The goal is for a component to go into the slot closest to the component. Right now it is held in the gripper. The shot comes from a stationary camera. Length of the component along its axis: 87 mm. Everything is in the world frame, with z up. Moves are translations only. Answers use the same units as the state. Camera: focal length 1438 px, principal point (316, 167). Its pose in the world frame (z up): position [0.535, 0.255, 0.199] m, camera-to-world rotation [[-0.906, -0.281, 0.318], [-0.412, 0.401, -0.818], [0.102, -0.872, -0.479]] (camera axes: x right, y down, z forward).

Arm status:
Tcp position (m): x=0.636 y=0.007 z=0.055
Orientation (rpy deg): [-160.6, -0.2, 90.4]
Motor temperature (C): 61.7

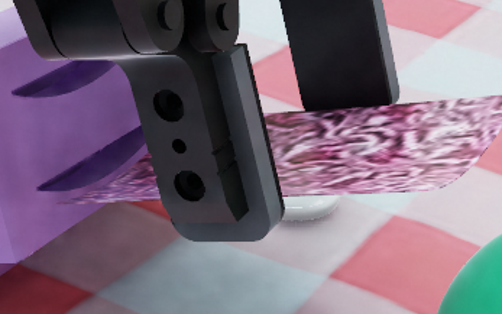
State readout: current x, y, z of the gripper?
x=0.636 y=0.007 z=0.055
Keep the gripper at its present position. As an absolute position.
x=0.636 y=0.007 z=0.055
